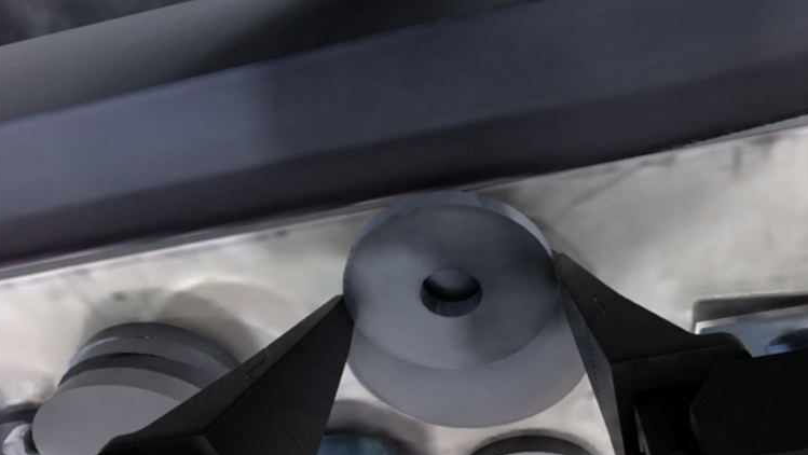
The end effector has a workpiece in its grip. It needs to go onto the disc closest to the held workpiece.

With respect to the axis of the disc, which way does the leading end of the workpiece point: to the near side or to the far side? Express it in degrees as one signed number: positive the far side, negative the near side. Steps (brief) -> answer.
If it were straight, the workpiece would be seen about 40° from end-on
It's seen about 41° from end-on
Its back end leans 41 - 40 = 1° to the far side, so its leading end points to the near side
Answer: -1
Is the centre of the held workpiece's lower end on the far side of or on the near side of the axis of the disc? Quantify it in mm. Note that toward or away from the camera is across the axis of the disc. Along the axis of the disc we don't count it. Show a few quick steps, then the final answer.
Leading end at (452, 279), disc at (468, 344)
Gap along the axis ≈ 1.7 mm
Pushed straight on, it lands at (452, 276)
Its miss has a component of 67.7 px to the near side
Scale that way ≈ 2.02 px/mm
Offset = 67.7 / 2.02 = 33.5 mm
Answer: Near side, 33.5 mm
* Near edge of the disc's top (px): (477, 240)
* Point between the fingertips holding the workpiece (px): (455, 280)
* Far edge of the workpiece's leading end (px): (448, 352)
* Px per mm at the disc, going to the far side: 1.9
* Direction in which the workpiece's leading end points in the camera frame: [-0.02, -0.46, 0.89]
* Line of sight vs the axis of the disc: 47°
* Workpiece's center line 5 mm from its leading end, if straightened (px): (451, 288)
